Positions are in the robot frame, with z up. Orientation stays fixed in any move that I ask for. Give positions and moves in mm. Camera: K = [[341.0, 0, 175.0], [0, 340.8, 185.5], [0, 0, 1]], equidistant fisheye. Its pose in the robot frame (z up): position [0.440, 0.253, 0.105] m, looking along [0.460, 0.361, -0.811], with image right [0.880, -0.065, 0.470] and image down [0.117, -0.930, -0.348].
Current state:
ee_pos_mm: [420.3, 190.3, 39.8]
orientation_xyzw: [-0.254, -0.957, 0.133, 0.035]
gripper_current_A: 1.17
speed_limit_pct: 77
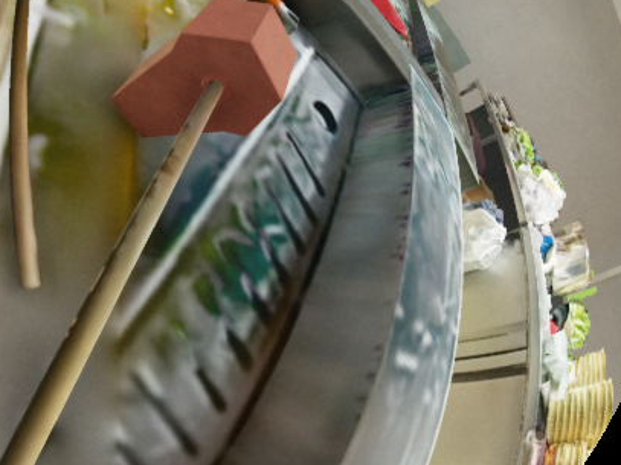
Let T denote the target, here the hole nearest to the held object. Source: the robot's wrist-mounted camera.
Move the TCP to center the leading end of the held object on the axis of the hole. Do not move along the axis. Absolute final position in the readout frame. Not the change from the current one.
[420.9, 189.9, 38.4]
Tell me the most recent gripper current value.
1.17 A
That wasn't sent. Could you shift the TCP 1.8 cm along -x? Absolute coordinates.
[402.3, 190.3, 39.8]
